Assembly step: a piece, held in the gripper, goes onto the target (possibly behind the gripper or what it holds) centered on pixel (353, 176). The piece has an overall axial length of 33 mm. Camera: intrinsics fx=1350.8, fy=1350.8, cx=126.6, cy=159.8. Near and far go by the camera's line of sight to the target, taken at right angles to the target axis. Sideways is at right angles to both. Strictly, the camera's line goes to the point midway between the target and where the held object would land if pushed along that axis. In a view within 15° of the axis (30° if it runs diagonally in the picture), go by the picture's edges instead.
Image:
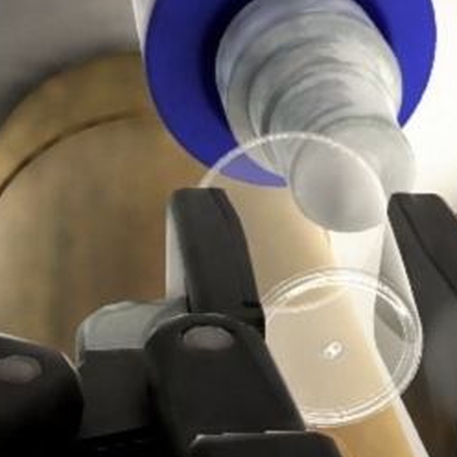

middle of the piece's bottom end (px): [287, 223]
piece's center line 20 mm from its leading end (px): [312, 295]
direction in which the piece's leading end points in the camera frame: [-0.05, -0.40, 0.92]
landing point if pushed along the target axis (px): [285, 219]
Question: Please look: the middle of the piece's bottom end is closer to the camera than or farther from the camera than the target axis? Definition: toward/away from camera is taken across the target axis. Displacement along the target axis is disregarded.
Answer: farther
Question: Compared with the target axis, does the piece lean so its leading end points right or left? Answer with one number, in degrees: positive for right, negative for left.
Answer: 0
